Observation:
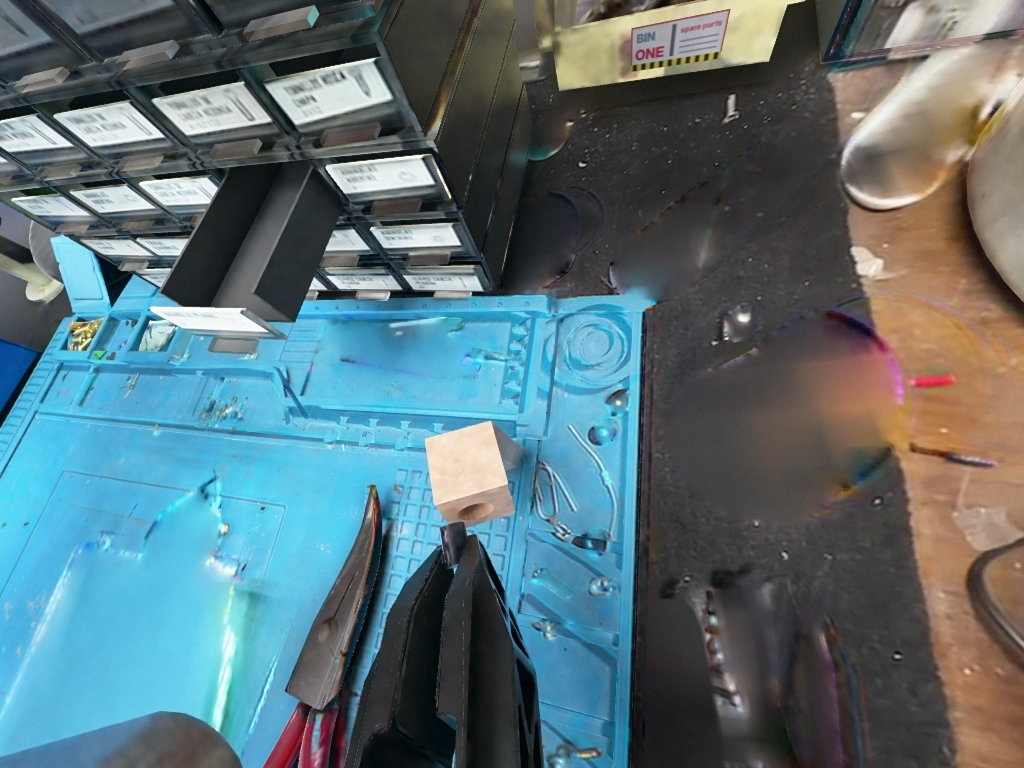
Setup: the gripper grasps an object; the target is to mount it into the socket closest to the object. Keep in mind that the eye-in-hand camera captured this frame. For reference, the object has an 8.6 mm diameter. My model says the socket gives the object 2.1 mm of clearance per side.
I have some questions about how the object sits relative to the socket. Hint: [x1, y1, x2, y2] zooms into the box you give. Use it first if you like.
[370, 430, 540, 600]
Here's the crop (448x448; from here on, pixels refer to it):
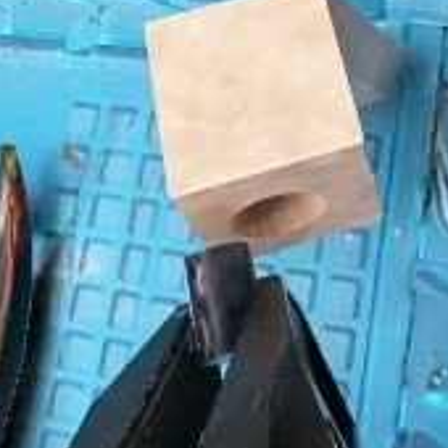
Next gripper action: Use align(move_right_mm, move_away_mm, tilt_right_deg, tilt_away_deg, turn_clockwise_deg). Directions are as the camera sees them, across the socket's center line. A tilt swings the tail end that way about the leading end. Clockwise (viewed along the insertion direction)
align(8.6, 0.6, -1, -11, 0)
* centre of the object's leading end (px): (215, 252)
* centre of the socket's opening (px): (277, 215)
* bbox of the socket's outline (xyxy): [228, 192, 326, 237]
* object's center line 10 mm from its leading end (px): (231, 335)
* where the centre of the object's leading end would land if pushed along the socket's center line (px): (212, 229)
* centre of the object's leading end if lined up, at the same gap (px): (282, 238)
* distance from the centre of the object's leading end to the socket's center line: 8.6 mm
